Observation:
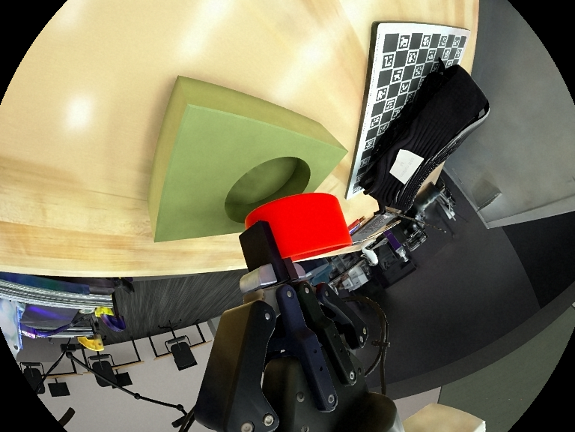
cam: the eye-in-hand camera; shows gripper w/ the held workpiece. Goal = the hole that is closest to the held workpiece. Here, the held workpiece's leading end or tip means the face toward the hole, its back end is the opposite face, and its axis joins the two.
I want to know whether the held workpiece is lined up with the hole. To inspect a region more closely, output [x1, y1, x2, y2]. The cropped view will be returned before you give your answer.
[200, 100, 380, 280]
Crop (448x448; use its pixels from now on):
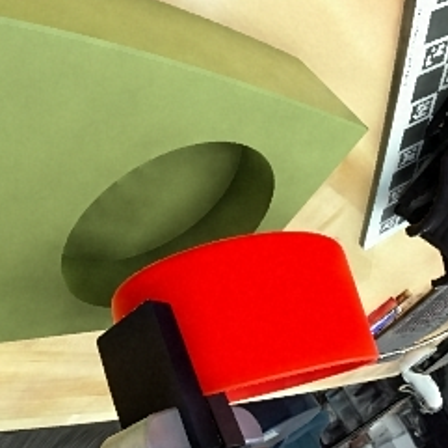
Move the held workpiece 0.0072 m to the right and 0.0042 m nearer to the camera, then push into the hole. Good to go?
Not yet. That move goes the wrong way. Tilt the held workpiece's back end 18.0 degrees to the right and 8.7 degrees nearer to the camera, pivoting on its leading end. Shift the held workpiece 0.0072 m to the left and 0.0042 m nearer to the camera. Then push it straight in.
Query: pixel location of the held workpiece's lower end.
(227, 276)
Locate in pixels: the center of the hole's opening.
(173, 234)
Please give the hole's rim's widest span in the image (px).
237 px
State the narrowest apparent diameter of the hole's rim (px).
128 px
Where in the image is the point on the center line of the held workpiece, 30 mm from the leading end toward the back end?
(250, 374)
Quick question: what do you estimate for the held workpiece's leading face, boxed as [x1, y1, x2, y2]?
[112, 227, 339, 311]
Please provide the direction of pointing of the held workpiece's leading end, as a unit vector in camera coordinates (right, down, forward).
[-0.22, -0.94, 0.25]
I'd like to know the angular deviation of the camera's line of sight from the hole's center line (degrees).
58.2 degrees
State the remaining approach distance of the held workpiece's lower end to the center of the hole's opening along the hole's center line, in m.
0.0197 m
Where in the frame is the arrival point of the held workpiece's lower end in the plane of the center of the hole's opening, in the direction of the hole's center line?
(196, 228)
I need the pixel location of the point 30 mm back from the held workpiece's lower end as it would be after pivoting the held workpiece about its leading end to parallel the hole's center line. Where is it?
(279, 359)
